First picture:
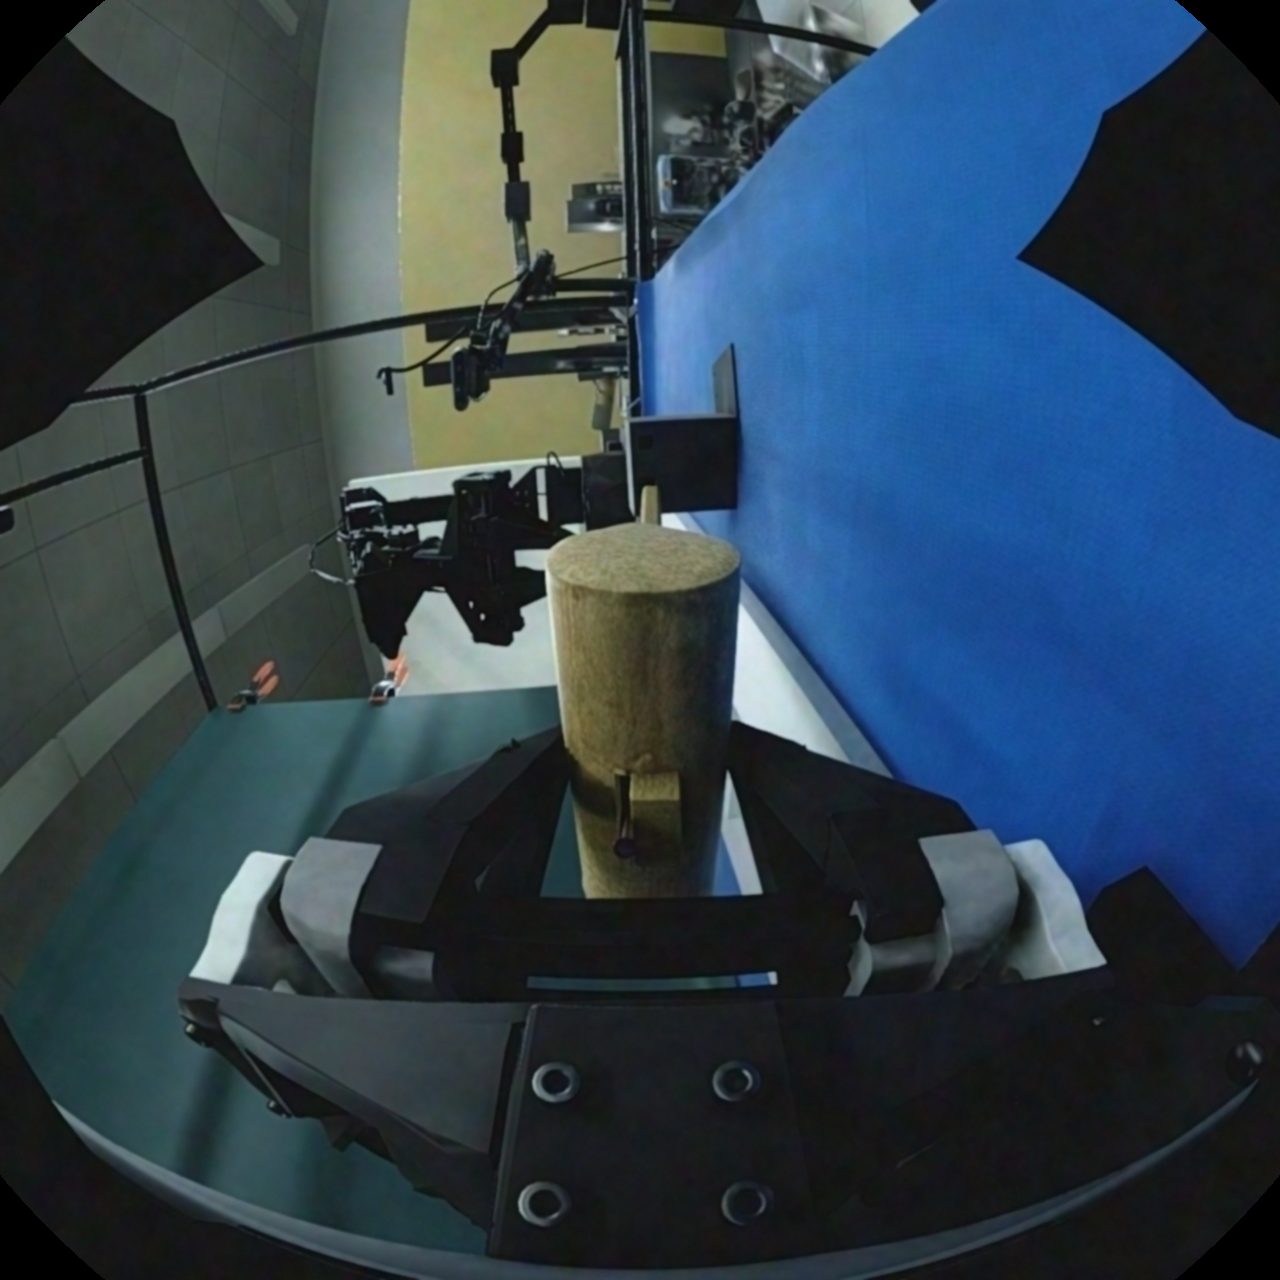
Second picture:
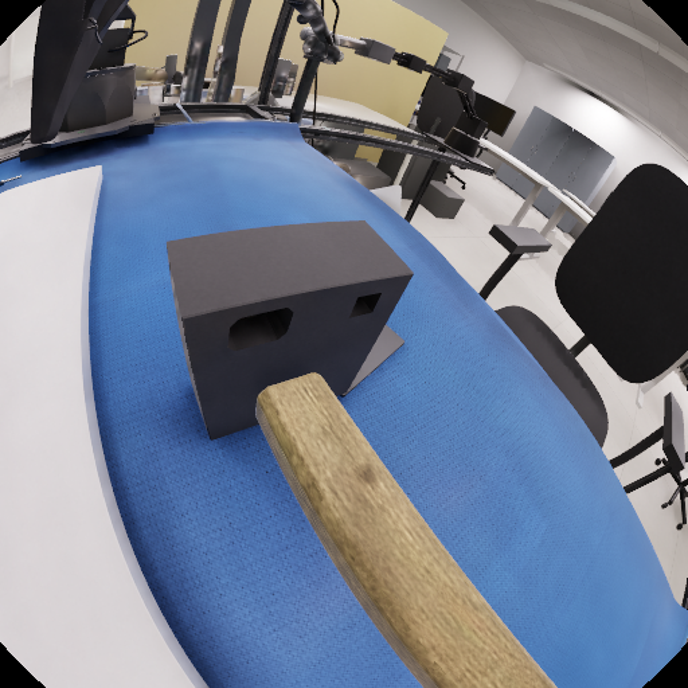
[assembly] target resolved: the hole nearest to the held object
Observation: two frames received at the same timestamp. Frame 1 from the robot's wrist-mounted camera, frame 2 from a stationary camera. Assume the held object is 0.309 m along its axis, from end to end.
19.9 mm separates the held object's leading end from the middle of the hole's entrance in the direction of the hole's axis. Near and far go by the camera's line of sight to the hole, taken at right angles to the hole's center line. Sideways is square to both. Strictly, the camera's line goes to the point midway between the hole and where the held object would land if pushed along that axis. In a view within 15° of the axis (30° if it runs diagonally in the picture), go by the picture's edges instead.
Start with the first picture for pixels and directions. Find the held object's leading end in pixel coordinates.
(652, 496)
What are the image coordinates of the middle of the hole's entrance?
(648, 489)
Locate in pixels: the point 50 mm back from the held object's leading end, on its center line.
(652, 516)
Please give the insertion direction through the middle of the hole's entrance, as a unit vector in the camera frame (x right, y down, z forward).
[-0.12, -0.46, 0.88]
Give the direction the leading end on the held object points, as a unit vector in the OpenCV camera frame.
[0.02, -0.48, 0.88]
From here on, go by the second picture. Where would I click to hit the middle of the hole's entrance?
(260, 329)
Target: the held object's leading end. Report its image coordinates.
(286, 393)
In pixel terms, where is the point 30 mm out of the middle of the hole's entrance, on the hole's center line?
(308, 428)
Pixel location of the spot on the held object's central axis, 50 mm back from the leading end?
(408, 584)
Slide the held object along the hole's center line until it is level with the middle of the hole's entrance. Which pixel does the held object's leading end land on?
(257, 330)
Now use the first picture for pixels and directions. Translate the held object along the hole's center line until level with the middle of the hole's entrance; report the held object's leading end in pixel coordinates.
(648, 490)
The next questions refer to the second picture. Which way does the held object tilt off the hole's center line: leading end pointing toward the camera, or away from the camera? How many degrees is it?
away, 8 deg
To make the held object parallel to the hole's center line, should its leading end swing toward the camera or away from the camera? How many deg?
toward, 8 deg
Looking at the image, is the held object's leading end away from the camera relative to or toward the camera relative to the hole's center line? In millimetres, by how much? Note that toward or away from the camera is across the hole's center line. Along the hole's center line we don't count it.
toward, 0.1 mm
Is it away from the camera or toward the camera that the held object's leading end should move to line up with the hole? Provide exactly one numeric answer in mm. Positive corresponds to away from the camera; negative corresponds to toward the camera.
+0.1
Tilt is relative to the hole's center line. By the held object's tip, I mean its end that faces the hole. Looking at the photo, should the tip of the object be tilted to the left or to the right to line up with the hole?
To the right.
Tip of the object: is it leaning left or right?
Left.
